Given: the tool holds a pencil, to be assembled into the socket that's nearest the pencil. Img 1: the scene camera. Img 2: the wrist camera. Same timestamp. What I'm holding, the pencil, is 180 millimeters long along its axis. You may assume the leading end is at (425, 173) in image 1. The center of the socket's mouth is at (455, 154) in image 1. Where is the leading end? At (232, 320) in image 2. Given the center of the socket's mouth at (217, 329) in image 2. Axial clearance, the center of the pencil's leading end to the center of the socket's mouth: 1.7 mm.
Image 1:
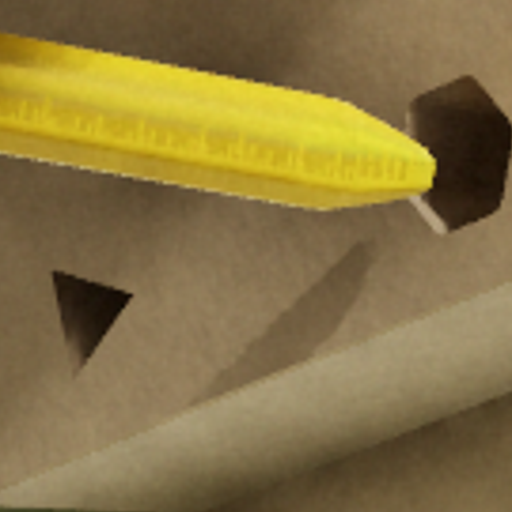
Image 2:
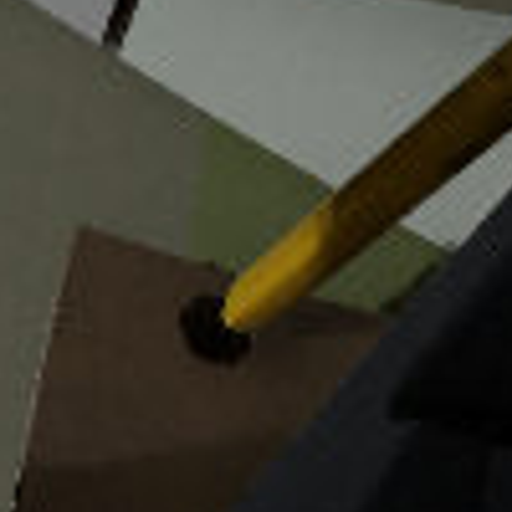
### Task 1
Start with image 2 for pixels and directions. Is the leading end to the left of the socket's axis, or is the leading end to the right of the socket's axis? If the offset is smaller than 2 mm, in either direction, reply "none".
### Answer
none
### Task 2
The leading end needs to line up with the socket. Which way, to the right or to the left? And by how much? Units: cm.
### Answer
Left, 0.1 cm
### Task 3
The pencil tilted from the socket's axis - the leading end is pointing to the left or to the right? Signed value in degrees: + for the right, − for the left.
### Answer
-13.1
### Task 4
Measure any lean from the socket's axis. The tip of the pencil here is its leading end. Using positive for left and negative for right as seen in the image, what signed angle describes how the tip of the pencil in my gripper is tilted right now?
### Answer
13.1°
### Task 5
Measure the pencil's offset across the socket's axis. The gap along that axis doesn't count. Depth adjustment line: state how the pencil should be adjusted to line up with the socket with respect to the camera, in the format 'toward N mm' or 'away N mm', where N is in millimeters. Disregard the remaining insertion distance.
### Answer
toward 1 mm
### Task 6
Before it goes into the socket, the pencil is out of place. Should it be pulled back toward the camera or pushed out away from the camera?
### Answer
Pulled back
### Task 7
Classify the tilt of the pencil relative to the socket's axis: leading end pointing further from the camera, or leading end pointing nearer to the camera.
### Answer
Further
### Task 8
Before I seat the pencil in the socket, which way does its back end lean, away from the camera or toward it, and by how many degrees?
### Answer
Toward the camera, by 5.3 degrees.
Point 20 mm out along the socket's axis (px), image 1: (263, 127)
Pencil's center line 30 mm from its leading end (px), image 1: (61, 104)
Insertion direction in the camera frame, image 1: [0.59, -0.02, 0.81]
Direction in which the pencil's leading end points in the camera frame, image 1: [0.76, 0.06, 0.65]
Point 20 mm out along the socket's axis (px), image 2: (253, 244)
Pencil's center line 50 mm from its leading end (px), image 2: (424, 156)
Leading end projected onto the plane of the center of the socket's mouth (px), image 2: (229, 326)
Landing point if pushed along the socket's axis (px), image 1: (440, 175)
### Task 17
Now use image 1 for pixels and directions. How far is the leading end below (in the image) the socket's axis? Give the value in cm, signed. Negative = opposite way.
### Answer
0.2
